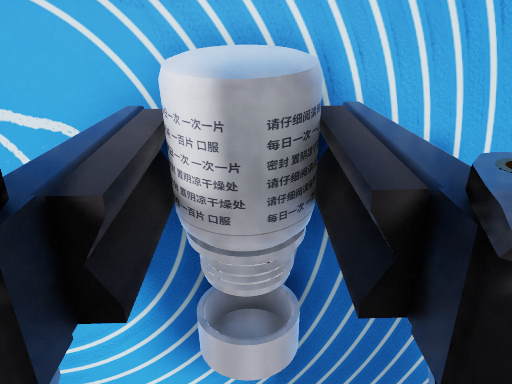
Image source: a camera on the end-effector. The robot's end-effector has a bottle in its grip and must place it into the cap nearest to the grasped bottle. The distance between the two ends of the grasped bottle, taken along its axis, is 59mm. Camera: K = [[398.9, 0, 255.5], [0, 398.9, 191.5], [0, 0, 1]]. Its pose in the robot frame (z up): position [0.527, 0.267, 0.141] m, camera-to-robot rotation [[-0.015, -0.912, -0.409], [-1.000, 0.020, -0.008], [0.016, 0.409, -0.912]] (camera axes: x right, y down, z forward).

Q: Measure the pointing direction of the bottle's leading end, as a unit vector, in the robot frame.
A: [-1.00, 0.00, -0.09]
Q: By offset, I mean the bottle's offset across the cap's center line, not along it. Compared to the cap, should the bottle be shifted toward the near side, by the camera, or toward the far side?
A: Toward the far side, 1.9 mm.
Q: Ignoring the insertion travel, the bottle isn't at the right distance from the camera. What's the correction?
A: Move it farther from the camera.
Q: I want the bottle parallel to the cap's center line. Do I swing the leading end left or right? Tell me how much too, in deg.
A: 0°
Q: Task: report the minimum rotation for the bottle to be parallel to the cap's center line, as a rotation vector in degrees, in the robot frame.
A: [0, 5, 0]
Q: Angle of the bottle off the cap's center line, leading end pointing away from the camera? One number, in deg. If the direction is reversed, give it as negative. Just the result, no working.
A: 5
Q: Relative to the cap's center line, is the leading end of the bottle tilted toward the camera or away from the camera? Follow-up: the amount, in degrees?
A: away, 5°
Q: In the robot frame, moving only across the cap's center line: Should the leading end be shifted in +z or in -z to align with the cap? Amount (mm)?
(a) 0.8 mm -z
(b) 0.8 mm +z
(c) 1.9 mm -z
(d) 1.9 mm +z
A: c
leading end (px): x=247, y=266
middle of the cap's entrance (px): x=248, y=305
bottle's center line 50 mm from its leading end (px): x=241, y=95
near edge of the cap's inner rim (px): x=249, y=338
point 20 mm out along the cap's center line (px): x=246, y=250
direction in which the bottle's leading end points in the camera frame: [0.02, 0.87, 0.49]
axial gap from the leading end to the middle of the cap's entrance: 15.8 mm
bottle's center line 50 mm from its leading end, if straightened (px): x=242, y=91
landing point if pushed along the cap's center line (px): x=248, y=309
